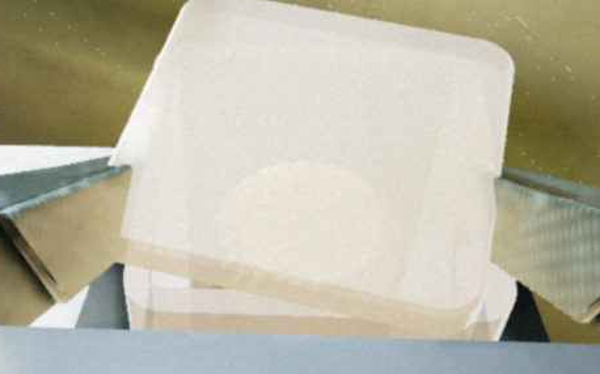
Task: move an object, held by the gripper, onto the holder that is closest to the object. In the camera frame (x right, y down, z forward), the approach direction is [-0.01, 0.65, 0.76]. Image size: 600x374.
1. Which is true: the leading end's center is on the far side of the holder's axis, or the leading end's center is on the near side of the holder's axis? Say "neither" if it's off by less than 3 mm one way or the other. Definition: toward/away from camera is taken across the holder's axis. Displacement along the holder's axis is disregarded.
neither
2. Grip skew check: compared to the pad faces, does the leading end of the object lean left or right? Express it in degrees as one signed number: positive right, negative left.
-1
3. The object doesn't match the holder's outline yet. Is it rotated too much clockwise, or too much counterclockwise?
It's rotated too much clockwise.
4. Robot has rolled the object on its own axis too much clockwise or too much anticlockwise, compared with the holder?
clockwise
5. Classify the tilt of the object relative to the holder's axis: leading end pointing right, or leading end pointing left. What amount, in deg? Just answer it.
0°
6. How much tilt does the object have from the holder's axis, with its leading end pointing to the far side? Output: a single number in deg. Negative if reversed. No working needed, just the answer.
1
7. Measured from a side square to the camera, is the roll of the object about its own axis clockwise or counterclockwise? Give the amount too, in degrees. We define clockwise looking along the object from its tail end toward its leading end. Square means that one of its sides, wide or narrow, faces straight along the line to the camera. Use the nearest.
Clockwise, 8°
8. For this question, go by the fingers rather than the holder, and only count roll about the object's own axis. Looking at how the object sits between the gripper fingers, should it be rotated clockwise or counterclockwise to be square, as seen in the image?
Counterclockwise
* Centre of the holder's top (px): (317, 165)
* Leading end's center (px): (312, 152)
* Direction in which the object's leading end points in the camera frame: [-0.01, 0.64, 0.77]
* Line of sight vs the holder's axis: 41°
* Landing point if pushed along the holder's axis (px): (311, 162)
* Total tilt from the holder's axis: 1°
